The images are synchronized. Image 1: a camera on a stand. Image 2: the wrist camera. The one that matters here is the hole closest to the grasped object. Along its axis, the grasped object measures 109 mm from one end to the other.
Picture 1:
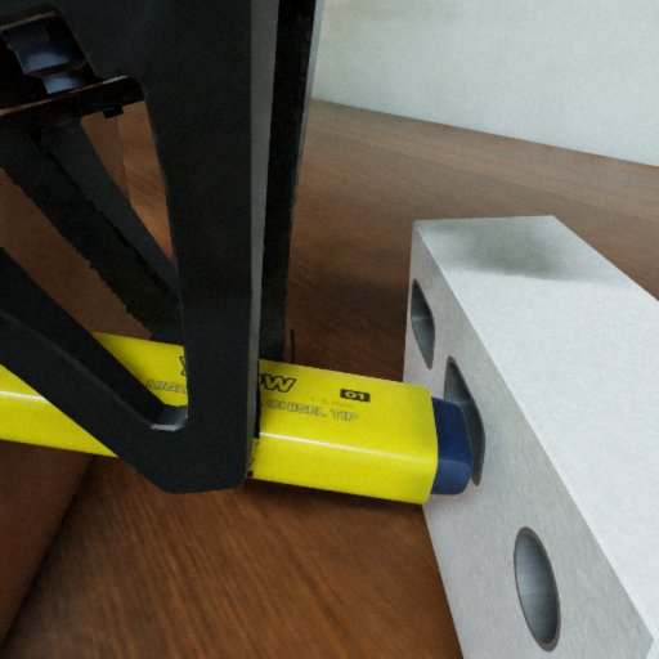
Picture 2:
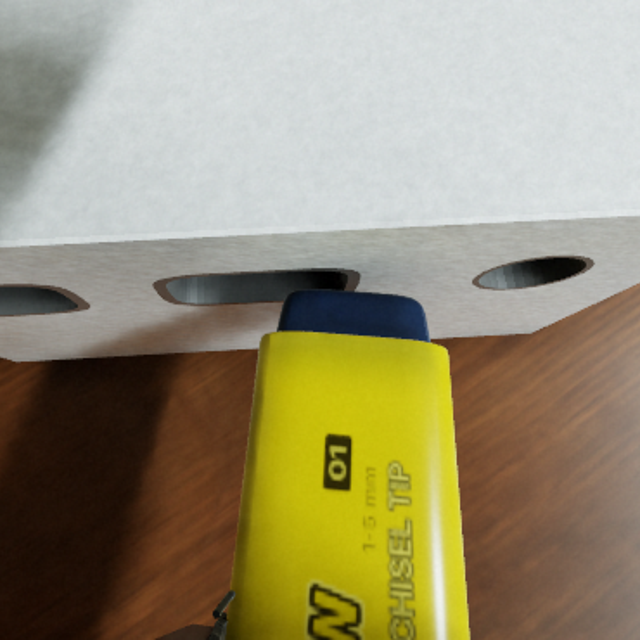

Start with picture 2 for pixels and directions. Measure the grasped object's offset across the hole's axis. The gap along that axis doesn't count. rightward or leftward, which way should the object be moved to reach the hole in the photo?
leftward
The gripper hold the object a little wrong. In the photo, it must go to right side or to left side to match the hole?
Left side
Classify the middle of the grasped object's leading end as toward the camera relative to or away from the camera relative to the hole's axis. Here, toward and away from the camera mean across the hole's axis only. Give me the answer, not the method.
Toward
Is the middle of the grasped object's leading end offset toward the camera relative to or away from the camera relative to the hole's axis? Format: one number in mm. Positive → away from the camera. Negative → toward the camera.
-2.5
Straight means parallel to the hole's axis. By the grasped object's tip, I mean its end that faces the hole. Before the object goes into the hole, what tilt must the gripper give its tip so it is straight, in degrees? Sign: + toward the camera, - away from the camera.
+9°
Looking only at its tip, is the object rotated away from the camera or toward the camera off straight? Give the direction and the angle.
Away from the camera, 9°
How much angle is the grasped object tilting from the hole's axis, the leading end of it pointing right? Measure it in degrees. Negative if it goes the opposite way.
8
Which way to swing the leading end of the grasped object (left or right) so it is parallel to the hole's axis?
Left
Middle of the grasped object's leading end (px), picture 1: (464, 448)
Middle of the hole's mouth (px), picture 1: (461, 416)
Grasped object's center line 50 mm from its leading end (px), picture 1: (194, 405)
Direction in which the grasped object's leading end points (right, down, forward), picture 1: [0.99, 0.16, 0.01]
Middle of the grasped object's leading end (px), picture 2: (352, 301)
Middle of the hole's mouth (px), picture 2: (258, 288)
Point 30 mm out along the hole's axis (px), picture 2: (266, 523)
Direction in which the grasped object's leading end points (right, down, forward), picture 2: [0.08, -0.85, 0.52]
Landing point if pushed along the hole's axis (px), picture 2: (350, 277)
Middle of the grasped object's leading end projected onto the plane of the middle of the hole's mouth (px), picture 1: (482, 447)
